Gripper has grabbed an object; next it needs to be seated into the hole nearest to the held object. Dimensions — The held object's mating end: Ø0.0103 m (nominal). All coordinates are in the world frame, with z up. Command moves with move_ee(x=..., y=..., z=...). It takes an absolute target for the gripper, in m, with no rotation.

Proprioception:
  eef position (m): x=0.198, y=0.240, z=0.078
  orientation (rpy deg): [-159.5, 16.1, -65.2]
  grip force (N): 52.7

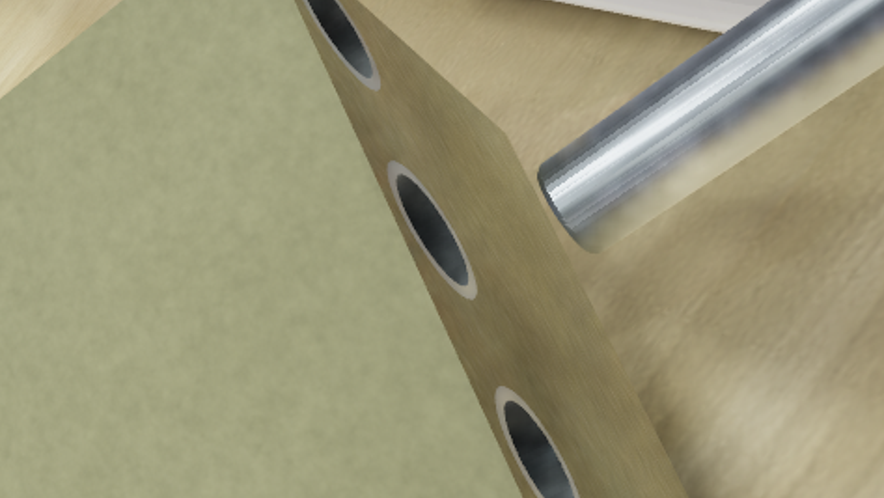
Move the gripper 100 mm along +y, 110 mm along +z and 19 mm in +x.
move_ee(x=0.217, y=0.340, z=0.188)
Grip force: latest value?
52.7 N
